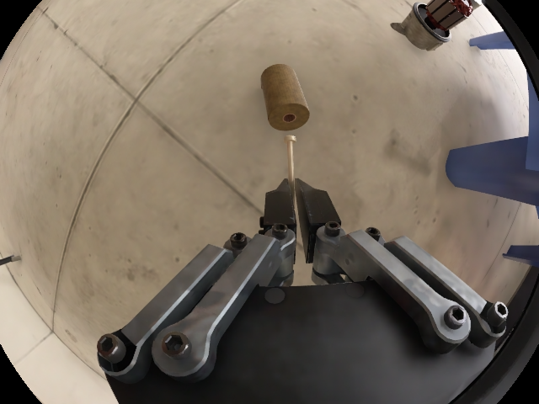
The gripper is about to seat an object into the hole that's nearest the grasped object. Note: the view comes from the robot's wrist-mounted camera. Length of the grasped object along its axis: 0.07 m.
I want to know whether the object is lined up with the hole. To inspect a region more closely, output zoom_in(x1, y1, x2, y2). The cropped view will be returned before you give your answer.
zoom_in(230, 90, 340, 200)
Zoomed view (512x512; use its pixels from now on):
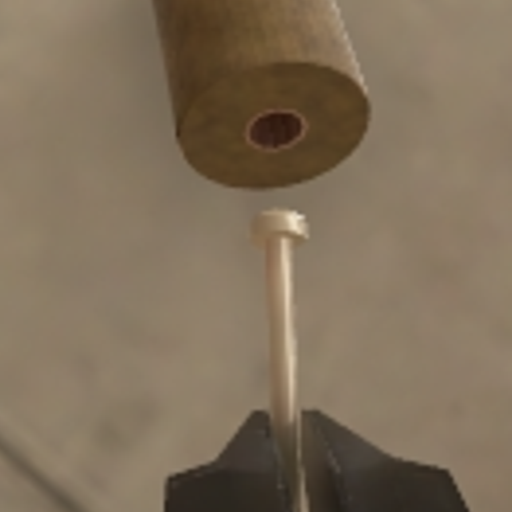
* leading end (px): (276, 217)
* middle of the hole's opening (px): (275, 130)
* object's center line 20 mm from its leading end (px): (282, 354)
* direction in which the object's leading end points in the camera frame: [-0.01, -1.00, 0.09]
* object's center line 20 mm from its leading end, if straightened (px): (304, 339)
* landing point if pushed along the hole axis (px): (248, 102)
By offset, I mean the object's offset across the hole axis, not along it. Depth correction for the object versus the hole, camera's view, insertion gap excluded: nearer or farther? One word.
farther
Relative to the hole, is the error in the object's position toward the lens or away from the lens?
Toward the lens
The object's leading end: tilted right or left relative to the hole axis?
right
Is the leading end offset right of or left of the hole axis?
left
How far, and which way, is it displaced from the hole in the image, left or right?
3 mm left
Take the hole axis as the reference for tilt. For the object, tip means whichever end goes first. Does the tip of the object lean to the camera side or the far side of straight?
It leans to the camera side, by 13°.
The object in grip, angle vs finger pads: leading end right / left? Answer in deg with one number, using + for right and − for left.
1
